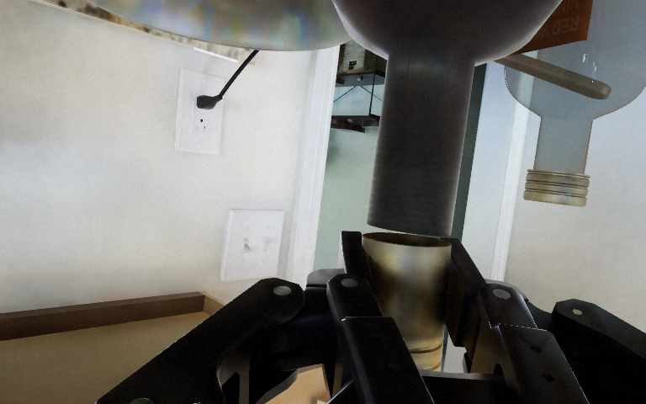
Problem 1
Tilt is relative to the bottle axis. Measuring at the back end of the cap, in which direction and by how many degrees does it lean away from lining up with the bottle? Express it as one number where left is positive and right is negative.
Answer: -2°
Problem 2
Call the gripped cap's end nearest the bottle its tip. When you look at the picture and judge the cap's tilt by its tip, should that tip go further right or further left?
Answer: The tip should go further right.
